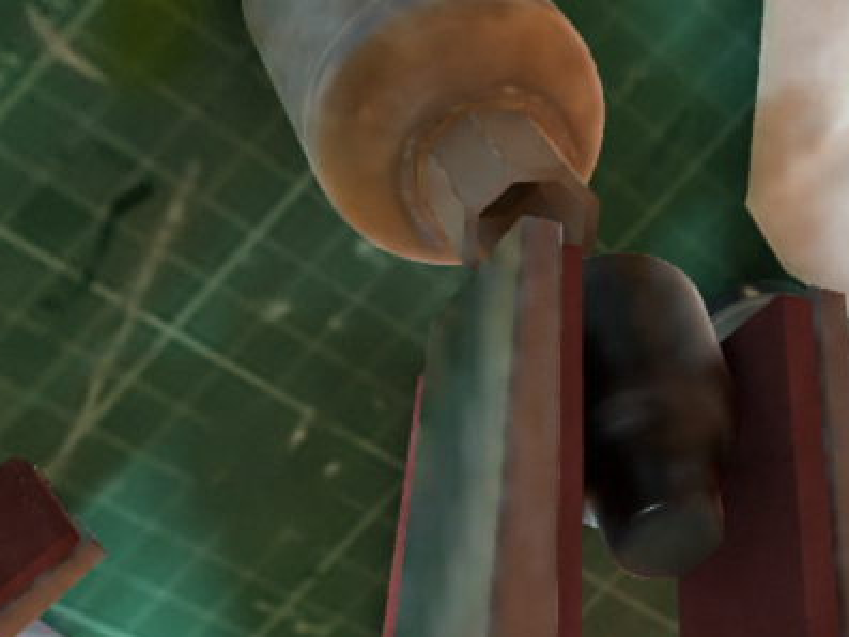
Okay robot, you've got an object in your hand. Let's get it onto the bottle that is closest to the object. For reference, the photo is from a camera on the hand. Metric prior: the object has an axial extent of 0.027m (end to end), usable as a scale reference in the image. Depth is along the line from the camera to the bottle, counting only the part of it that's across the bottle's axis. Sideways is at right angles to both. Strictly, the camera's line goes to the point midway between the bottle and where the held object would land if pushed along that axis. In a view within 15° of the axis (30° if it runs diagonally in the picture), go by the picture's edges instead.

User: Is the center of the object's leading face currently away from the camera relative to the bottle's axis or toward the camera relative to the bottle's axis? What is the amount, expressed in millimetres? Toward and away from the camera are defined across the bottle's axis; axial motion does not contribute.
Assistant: away, 6.4 mm
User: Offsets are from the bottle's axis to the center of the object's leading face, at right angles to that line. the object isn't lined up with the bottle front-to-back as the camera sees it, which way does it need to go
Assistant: forward, toward the camera
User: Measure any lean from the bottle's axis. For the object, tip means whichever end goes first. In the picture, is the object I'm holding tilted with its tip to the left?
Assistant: No
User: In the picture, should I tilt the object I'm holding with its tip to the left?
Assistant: Yes
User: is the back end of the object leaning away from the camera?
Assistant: yes
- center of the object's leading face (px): [604, 330]
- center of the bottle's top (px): [531, 231]
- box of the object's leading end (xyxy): [504, 249, 703, 405]
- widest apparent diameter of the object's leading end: 204 px
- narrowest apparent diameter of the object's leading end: 150 px
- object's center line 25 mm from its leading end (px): [663, 525]
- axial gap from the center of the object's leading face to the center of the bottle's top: 11.6 mm
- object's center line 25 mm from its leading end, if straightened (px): [709, 485]
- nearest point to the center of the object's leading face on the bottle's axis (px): [569, 289]
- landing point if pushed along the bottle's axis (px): [565, 271]
